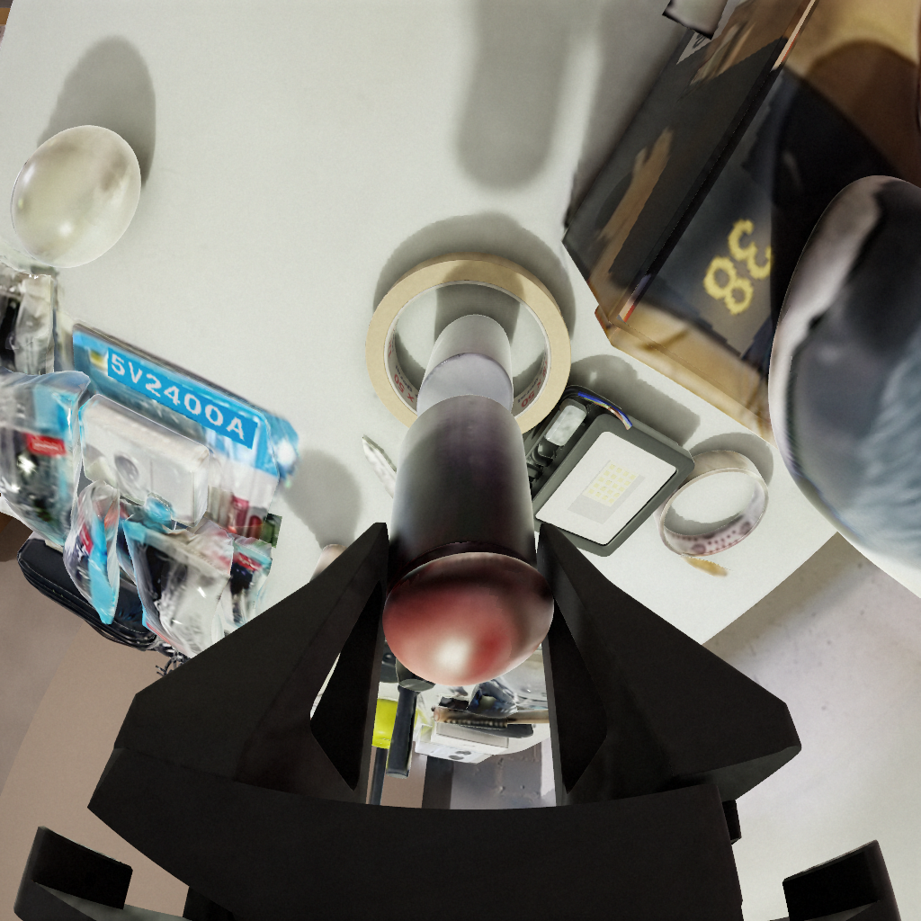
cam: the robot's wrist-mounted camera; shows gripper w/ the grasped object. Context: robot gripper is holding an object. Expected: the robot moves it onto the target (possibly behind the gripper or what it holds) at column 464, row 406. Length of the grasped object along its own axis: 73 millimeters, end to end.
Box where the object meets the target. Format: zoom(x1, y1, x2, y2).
zoom(190, 220, 720, 750)
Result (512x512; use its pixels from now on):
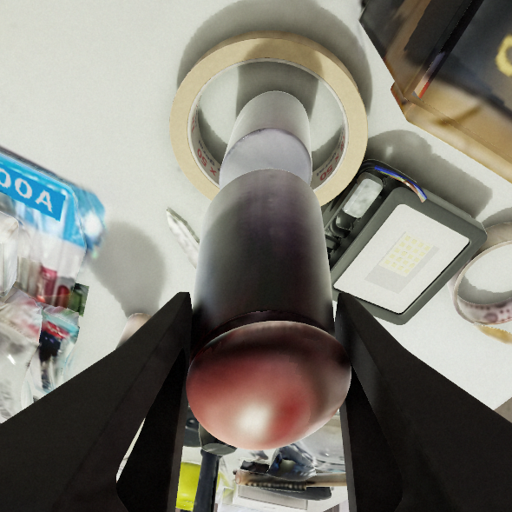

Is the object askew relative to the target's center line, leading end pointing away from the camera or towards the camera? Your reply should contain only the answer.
away

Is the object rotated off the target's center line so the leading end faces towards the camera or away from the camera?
away

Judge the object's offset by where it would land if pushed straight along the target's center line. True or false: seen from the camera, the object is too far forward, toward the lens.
True

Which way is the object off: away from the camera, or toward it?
toward

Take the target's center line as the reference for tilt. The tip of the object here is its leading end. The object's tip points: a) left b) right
a

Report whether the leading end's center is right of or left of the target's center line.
right
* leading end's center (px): [260, 233]
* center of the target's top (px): [264, 180]
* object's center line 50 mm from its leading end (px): [261, 345]
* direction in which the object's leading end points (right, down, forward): [0.00, -0.56, 0.83]
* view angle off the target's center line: 31°
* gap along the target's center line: 45.9 mm
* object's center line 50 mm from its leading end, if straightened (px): [246, 352]
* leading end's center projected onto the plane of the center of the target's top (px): [268, 167]
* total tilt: 5°
